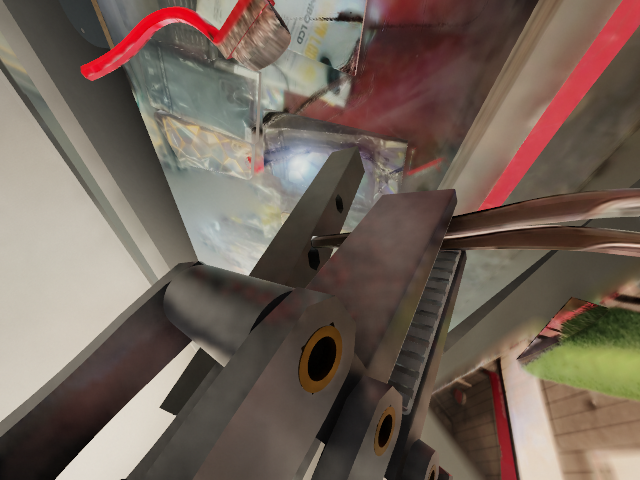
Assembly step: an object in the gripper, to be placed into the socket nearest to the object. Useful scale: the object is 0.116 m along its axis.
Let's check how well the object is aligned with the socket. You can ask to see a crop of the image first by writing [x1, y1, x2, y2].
[260, 190, 360, 290]
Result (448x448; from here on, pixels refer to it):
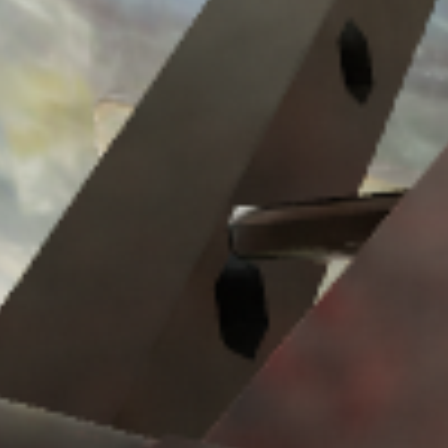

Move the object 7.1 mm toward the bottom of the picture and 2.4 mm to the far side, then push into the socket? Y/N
No. Swing the object's rear end 5° to the far side, pivoting on its leading end. Then make that move, and slide it straight in.
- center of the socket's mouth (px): (242, 306)
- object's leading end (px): (240, 234)
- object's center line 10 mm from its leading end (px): (328, 228)
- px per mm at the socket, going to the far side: 5.0
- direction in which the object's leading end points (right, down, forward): [-0.83, 0.05, 0.55]
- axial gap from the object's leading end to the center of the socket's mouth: 1.5 mm
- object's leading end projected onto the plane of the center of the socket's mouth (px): (226, 234)
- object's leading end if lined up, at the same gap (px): (255, 306)
